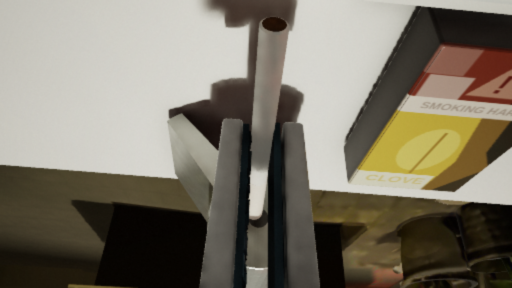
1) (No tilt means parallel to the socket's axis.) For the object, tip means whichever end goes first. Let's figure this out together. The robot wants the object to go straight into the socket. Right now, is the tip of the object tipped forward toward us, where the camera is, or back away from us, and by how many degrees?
Forward toward us, 4 degrees.
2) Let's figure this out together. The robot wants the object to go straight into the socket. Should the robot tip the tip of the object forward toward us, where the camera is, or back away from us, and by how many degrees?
Back away from us, 4 degrees.
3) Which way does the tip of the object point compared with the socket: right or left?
Right
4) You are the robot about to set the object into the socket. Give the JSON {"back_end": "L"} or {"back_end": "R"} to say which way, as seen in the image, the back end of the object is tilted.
{"back_end": "L"}
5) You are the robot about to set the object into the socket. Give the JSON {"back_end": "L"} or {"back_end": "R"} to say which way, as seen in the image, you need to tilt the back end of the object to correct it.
{"back_end": "R"}
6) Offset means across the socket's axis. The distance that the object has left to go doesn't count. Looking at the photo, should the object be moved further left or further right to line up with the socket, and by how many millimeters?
Further right, 2.3 mm
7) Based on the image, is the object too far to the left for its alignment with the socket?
Yes
